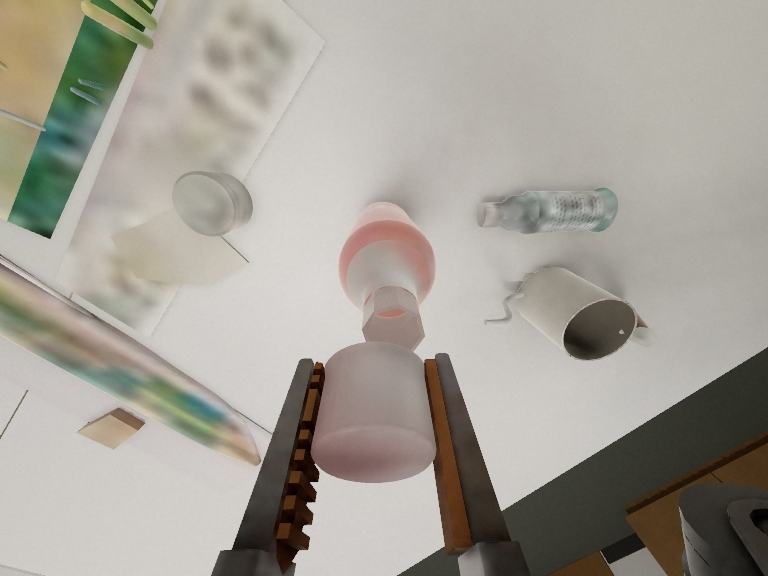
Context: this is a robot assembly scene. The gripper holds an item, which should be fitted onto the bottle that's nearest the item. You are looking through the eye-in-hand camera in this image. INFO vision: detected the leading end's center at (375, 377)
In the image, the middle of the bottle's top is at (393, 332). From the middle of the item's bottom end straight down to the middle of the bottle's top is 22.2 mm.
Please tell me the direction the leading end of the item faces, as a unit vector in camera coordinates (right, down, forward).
[-0.01, -0.57, 0.82]
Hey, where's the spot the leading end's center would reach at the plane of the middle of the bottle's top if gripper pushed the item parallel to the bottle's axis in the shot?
(375, 337)
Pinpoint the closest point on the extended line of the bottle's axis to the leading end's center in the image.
(398, 372)
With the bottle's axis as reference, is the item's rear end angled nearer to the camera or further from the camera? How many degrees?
12 degrees further
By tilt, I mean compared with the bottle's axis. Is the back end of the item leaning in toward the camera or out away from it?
away
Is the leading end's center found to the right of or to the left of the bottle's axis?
Left
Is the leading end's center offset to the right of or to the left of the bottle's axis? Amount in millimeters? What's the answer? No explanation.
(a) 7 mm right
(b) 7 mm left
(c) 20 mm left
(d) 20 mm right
b
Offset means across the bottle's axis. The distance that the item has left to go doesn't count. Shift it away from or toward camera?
Toward
